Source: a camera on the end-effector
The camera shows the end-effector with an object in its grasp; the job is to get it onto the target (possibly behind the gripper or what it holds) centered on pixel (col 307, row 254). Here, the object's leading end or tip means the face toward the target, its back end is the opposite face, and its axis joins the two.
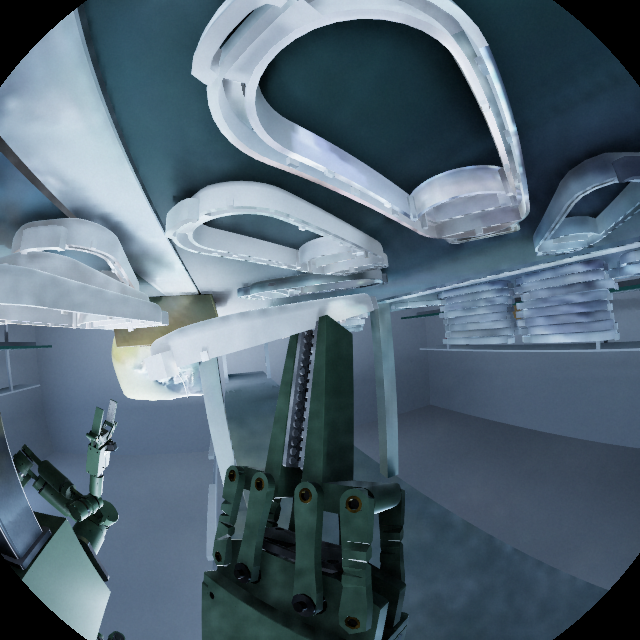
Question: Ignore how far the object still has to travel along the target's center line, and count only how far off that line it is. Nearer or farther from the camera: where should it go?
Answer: farther
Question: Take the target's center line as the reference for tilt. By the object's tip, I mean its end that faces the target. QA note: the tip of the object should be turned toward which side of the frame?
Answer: Right
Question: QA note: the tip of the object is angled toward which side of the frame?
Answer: Left
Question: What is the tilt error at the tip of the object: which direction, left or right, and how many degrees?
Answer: Left, 10°
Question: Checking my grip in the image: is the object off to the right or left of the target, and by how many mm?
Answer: Left, 16.4 mm
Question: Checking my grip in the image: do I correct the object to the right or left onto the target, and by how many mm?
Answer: Right, 16.4 mm
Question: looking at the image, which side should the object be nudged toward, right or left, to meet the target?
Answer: right
